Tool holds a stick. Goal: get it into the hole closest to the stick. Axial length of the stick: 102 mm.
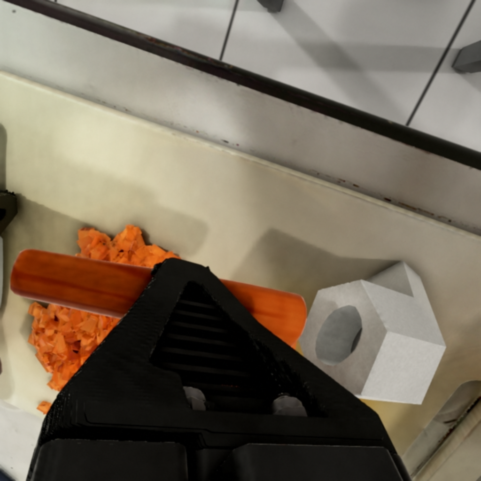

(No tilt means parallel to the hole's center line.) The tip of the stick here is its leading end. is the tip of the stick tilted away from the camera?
no
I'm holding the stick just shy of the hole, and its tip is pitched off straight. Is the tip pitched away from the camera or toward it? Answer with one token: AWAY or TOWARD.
TOWARD
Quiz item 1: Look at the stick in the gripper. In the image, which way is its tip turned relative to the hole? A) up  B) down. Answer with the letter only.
A
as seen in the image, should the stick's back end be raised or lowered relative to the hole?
it should be raised.
